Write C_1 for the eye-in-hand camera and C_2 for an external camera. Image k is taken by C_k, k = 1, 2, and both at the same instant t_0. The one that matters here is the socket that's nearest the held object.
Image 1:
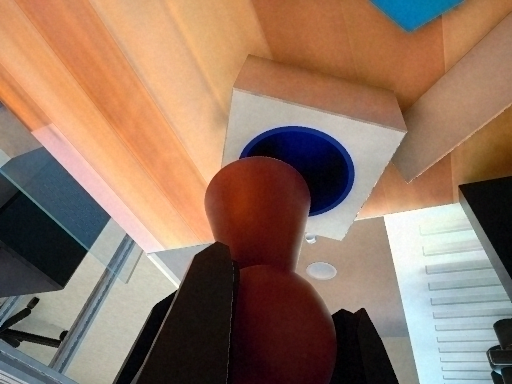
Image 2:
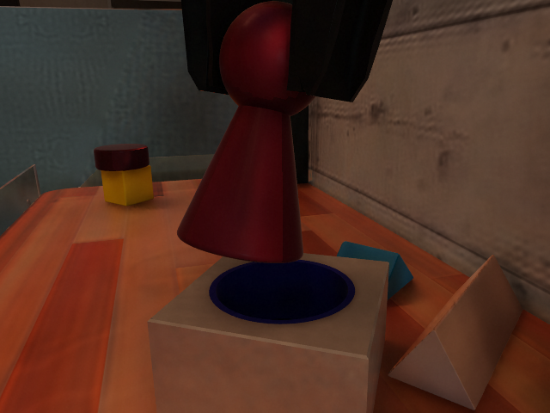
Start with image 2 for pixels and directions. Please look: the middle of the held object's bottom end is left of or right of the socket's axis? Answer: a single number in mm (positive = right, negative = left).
-12.6
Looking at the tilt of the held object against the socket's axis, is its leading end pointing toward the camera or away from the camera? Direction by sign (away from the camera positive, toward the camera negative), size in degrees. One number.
-9
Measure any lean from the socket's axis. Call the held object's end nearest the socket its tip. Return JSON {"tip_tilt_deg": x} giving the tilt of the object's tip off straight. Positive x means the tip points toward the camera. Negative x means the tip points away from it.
{"tip_tilt_deg": 9}
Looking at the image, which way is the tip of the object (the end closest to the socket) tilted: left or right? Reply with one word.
left
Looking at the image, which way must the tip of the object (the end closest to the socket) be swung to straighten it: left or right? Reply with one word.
right
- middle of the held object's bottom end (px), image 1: (257,202)
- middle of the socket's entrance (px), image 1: (294,177)
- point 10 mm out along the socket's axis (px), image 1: (292,194)
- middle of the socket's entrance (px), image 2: (281,286)
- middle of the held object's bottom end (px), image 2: (240,245)
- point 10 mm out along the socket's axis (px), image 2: (281,256)
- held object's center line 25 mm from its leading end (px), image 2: (255,165)
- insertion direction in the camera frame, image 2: [0.02, 0.96, 0.27]
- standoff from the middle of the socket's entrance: 14.2 mm
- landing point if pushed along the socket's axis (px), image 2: (241,287)
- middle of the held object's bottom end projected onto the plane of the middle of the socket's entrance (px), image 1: (262,178)
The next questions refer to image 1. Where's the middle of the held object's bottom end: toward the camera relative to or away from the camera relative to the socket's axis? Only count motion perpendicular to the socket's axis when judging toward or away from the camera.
away
